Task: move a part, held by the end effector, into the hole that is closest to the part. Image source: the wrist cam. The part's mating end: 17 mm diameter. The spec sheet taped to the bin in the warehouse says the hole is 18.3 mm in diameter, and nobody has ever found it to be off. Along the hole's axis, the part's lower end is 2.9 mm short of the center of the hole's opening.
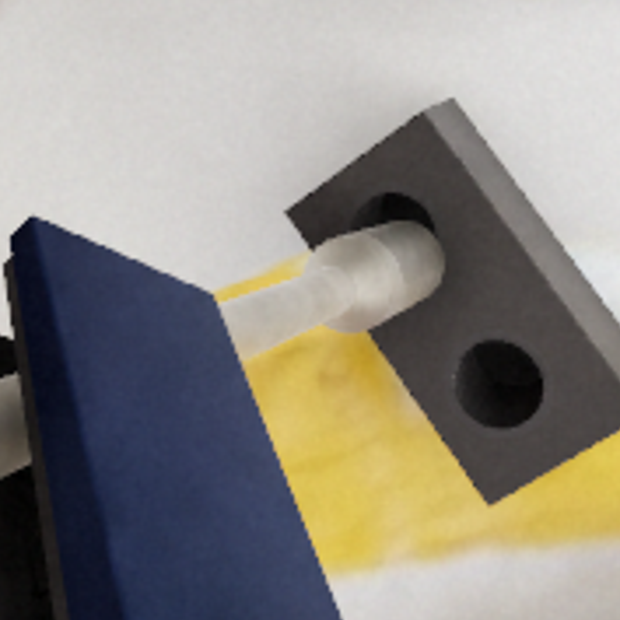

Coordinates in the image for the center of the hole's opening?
(392, 236)

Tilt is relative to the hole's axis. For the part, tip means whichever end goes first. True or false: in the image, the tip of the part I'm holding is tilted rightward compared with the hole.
True

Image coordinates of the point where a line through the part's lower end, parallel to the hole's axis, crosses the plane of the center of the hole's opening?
(408, 258)

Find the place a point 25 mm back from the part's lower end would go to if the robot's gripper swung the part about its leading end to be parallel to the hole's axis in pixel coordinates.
(375, 290)

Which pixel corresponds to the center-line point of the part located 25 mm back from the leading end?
(365, 277)

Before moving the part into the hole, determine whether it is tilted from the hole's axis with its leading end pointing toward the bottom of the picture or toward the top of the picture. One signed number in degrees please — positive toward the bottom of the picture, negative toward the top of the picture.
5

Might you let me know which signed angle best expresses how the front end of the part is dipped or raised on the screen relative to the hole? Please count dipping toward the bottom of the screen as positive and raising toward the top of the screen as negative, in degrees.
+5°

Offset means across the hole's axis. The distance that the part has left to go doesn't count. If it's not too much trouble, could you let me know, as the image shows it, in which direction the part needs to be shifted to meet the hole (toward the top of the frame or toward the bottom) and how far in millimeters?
Toward the top of the frame, 4.4 mm

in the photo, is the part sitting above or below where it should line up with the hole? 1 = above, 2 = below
2

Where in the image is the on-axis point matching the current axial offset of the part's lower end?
(389, 238)

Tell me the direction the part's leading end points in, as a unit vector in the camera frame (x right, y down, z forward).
[0.39, 0.04, 0.92]

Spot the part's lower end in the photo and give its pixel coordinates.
(405, 261)

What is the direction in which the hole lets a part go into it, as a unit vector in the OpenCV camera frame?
[0.31, -0.05, 0.95]

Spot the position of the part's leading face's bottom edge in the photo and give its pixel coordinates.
(403, 302)

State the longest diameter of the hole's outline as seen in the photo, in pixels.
88

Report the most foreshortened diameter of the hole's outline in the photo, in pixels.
84
